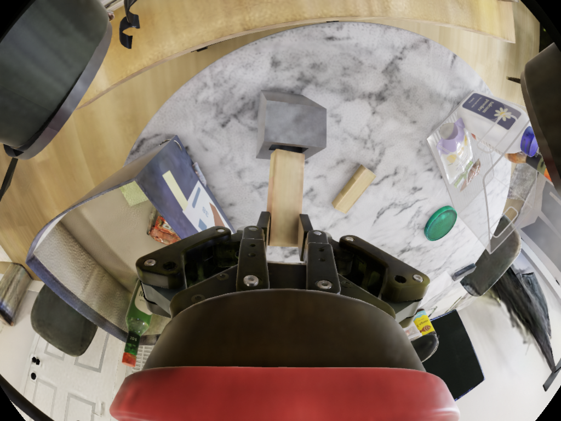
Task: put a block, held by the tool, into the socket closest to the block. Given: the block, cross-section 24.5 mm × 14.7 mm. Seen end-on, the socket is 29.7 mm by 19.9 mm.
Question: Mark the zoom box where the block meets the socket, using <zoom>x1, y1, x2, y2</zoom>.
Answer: <zoom>200, 90, 370, 260</zoom>
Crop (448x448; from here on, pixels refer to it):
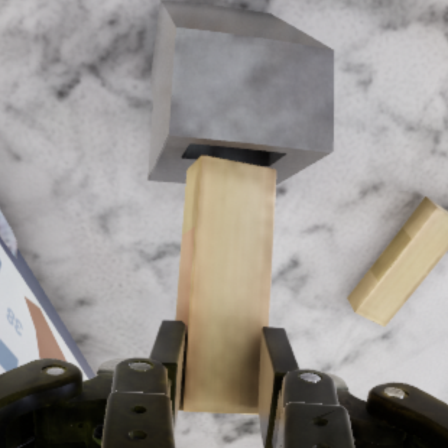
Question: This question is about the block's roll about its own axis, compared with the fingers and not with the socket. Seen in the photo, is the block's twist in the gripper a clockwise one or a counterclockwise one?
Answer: It's a clockwise twist.
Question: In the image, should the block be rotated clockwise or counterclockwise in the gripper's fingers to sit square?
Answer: counterclockwise
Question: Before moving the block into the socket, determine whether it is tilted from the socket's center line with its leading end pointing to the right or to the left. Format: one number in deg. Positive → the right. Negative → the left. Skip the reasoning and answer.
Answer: 1
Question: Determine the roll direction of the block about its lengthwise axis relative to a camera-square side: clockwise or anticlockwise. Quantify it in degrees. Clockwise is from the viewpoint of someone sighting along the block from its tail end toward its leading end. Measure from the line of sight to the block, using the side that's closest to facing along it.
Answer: 20° clockwise
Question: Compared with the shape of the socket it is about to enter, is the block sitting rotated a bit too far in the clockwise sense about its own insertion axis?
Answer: Yes
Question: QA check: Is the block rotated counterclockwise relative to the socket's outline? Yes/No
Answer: No
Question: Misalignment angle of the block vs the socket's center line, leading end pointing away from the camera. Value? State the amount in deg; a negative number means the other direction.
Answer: 7
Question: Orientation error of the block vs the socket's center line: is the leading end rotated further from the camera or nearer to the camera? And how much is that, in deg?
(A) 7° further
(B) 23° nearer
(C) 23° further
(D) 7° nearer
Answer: A
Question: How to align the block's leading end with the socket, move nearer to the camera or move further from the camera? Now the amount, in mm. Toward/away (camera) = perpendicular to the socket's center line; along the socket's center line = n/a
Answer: 0.6 mm further
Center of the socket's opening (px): (232, 155)
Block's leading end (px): (231, 168)
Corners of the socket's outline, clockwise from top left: (189, 143), (287, 153), (269, 166), (180, 158)
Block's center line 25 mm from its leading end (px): (226, 246)
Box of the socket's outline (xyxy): [180, 143, 287, 166]
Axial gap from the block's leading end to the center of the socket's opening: 4.4 mm
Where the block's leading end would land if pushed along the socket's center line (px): (232, 155)
